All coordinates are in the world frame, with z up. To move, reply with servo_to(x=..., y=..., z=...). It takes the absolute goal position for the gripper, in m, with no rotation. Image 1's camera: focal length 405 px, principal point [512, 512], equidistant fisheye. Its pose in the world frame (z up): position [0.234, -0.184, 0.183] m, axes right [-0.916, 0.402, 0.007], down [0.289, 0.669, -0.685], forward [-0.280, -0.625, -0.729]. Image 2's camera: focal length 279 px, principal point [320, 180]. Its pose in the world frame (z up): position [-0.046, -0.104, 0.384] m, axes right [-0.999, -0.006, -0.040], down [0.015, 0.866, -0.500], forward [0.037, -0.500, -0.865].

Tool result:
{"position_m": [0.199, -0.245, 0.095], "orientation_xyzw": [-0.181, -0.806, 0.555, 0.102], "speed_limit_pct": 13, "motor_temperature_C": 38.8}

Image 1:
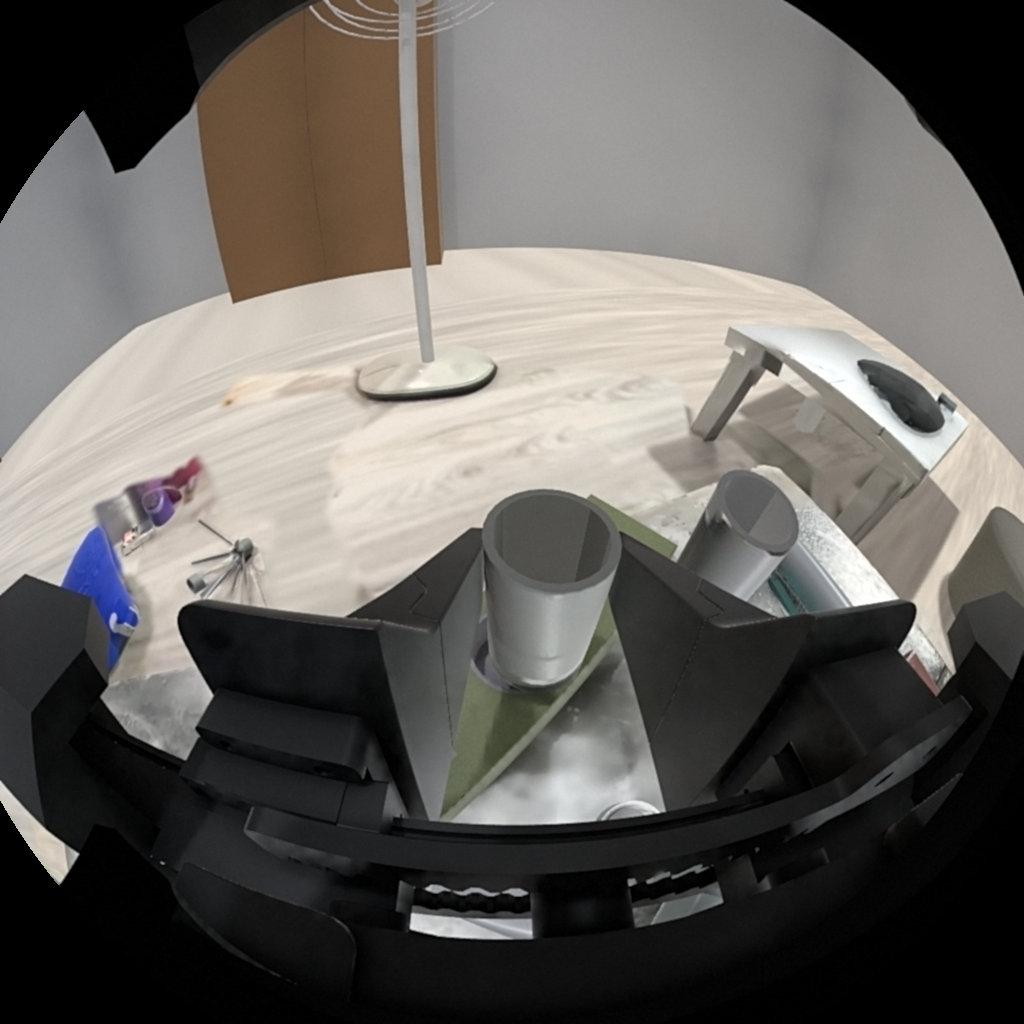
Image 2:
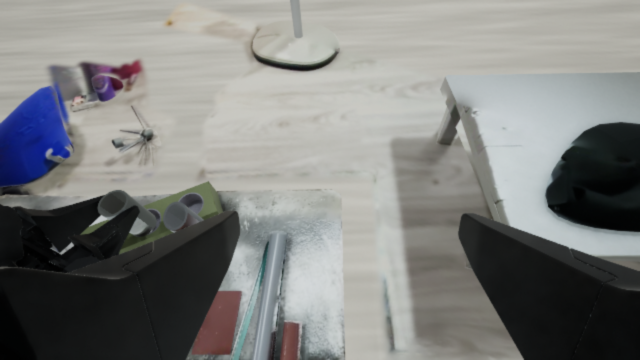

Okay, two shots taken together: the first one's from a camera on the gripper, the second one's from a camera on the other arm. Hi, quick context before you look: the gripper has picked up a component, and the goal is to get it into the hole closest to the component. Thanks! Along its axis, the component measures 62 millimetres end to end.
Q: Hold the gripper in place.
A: servo_to(x=0.199, y=-0.245, z=0.095)
